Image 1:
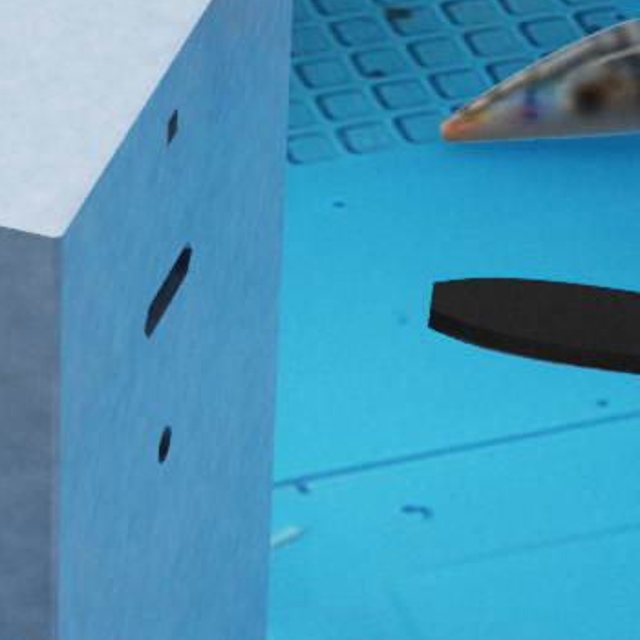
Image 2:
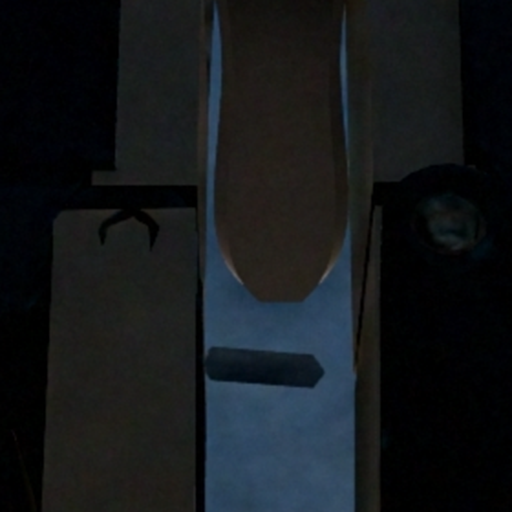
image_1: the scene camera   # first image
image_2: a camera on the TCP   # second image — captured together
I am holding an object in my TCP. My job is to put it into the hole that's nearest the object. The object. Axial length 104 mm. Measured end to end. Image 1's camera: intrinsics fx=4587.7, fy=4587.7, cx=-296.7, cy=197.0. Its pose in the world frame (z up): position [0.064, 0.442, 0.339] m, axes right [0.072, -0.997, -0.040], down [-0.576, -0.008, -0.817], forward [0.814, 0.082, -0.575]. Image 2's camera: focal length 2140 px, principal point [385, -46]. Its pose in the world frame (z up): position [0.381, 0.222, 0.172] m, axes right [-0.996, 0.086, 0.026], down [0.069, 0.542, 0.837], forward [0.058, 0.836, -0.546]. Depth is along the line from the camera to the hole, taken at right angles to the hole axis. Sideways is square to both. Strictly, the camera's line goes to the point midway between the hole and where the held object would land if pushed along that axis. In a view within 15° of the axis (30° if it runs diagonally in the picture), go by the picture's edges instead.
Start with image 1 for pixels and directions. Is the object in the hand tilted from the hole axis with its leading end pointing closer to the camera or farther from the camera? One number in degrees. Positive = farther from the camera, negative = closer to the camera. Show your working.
If it were straight, the object would be seen about 79° from end-on
It's seen about 90° from end-on
Its tail end leans 90 - 79 = 11° farther from the camera, so its leading end points closer to the camera
=> -11
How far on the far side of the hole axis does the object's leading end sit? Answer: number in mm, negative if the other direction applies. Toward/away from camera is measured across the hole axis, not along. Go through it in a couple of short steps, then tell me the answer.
Image 1: leading end at [430, 304], hole at [168, 289]
Image 2: leading end at [280, 292], hole at [262, 367]
Let g be the gap along the axis, d the offset away from image 1's camera, and s the offset downward in image 1
s ≈ -3.8 mm
In image 1 it looks 23.6 mm out along the axis: 0.97 g + 0.25 d = 23.6
In image 2 it looks -1.9 mm across the axis (right is positive): -0.98 d + 0.19 s = -1.9
Solving: g = 24.0 mm, d = 1.2 mm
=> +1.2
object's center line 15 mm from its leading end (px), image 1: [595, 327]
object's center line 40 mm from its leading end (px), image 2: [282, 58]
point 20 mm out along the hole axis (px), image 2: [304, 290]
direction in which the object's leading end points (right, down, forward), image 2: [-0.04, 0.60, 0.80]
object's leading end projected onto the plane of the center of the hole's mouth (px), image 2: [232, 385]
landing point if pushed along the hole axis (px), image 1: [180, 250]
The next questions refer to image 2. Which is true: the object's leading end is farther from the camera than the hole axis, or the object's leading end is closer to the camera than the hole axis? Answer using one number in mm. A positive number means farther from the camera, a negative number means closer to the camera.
-3.4
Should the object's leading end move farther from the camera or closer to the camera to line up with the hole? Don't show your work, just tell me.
farther
